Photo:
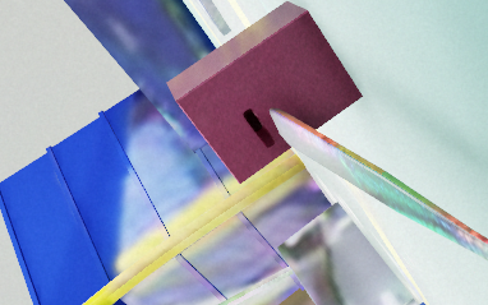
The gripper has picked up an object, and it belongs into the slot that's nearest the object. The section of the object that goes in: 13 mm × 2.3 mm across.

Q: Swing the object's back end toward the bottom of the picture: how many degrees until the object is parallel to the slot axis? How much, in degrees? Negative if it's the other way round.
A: 1
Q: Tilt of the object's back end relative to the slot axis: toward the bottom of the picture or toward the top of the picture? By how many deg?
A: Up, 1°
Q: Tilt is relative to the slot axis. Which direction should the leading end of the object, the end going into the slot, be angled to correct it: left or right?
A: right
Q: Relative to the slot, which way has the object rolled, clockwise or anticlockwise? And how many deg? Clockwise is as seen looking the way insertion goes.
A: Clockwise, 9°
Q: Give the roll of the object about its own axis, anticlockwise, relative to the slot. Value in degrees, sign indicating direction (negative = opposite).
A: -9
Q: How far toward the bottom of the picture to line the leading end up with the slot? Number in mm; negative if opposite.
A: 2
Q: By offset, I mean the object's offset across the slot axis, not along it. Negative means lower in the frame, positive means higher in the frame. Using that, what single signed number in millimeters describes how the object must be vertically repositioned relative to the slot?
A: -2 mm
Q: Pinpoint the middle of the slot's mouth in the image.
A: [259, 128]
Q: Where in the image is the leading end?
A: [277, 122]
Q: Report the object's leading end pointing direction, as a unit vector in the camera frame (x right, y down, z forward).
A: [-0.48, -0.24, 0.84]
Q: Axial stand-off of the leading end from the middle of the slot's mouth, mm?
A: 3 mm
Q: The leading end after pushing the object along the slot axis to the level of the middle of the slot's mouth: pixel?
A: [275, 119]
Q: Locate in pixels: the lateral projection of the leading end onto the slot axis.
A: [261, 130]
